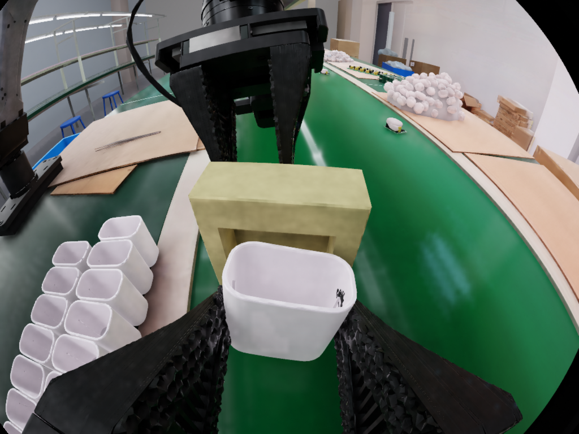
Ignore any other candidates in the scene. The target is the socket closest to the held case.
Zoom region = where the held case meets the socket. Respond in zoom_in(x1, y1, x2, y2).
zoom_in(150, 174, 410, 434)
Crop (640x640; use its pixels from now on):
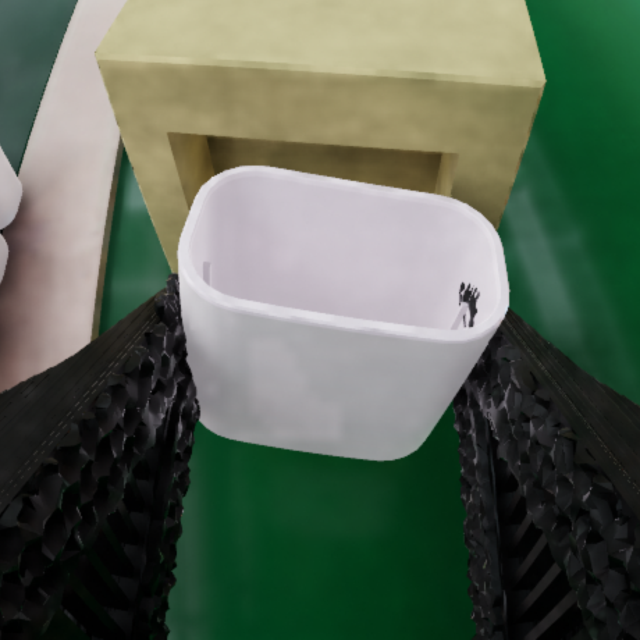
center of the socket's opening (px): [312, 225]
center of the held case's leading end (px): [335, 268]
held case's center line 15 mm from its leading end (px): [327, 338]
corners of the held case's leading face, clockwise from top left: [239, 159], [469, 198], [407, 345], [230, 317]
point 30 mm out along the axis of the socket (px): [290, 380]
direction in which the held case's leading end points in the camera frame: [0.07, -0.56, 0.83]
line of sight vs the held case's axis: 50°
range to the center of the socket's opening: 11.0 cm
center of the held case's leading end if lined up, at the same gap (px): [307, 262]
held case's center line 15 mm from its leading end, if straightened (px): [326, 345]
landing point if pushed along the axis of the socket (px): [339, 231]

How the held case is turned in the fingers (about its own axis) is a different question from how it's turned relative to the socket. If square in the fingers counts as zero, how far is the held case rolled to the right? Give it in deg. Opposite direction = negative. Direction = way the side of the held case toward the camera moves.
7

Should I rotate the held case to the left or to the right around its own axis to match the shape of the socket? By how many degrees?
8° left

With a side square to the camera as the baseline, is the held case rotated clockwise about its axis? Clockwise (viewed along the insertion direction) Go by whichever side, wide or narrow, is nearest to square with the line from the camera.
yes

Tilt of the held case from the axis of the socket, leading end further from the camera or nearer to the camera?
further

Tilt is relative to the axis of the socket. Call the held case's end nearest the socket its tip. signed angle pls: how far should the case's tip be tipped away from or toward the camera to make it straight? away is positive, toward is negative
-9°
